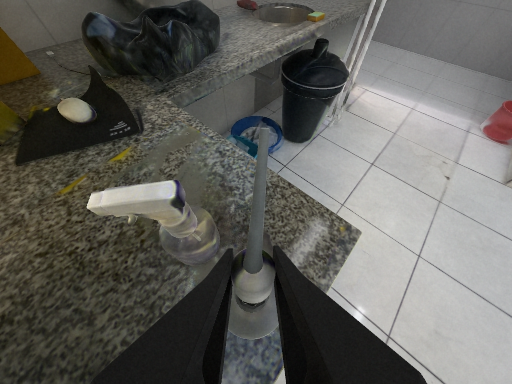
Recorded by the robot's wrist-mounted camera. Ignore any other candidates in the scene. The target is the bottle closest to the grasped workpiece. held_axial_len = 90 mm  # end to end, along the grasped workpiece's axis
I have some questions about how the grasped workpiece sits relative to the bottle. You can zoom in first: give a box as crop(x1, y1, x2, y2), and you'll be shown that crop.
crop(170, 220, 310, 360)
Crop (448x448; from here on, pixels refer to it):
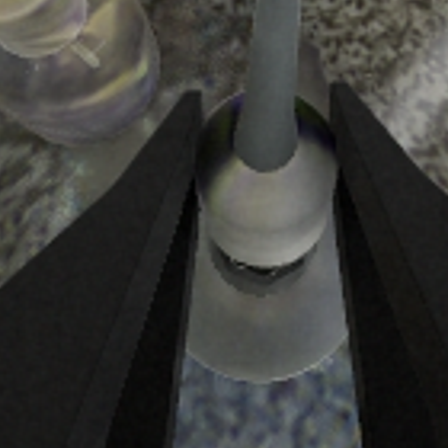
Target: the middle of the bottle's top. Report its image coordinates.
(263, 224)
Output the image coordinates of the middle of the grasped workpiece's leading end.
(265, 193)
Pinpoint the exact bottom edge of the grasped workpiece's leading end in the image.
(265, 267)
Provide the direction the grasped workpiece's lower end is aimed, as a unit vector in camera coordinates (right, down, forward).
[-0.01, 0.72, 0.69]
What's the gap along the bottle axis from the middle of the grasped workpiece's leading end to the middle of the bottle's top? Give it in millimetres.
Hard to tell from nearly end-on: roughly 0 to 13 mm. A look from the side would help.
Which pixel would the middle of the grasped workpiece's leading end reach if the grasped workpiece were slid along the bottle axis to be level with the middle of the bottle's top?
(265, 196)
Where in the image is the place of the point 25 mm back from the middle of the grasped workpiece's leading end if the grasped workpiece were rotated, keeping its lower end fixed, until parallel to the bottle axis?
(268, 175)
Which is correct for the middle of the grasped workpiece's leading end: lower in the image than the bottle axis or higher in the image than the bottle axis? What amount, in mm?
5 mm higher
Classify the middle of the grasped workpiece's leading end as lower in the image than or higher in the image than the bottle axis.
higher
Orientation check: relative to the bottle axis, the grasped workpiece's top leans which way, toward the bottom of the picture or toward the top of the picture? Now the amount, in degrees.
14° up
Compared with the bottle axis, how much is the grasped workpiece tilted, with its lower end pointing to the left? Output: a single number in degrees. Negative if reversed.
-1
